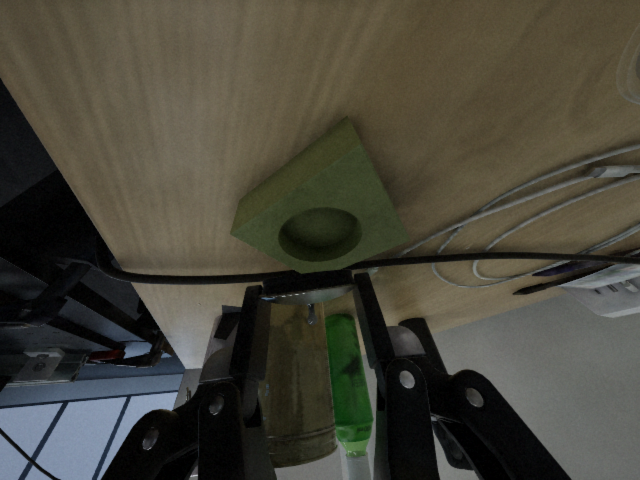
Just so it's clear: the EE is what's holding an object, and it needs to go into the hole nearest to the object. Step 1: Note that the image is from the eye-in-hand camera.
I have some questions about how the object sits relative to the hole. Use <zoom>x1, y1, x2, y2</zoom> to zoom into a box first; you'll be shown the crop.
<zoom>150, 90, 410, 350</zoom>
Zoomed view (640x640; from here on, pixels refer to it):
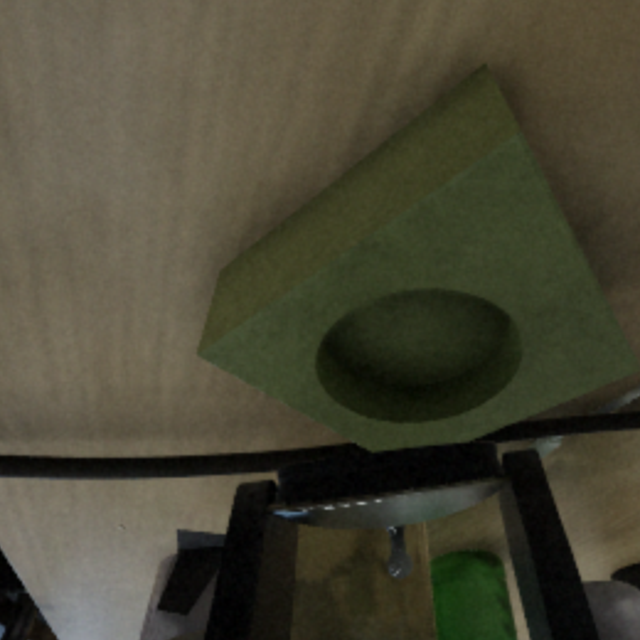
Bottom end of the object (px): (388, 456)
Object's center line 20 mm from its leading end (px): (399, 554)
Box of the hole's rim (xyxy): [315, 289, 522, 422]
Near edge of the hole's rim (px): (417, 289)
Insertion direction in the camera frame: [-0.09, -0.78, 0.63]
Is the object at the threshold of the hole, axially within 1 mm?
No
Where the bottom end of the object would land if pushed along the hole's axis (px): (382, 353)
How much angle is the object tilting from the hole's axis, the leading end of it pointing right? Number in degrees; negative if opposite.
-2
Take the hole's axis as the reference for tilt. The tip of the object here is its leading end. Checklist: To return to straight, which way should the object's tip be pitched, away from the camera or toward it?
The tip should be pitched 26° away from the camera.
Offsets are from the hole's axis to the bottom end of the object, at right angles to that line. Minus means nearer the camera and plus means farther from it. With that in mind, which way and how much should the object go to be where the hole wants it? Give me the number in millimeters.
+7.2 mm
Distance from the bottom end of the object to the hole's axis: 0.0119 m
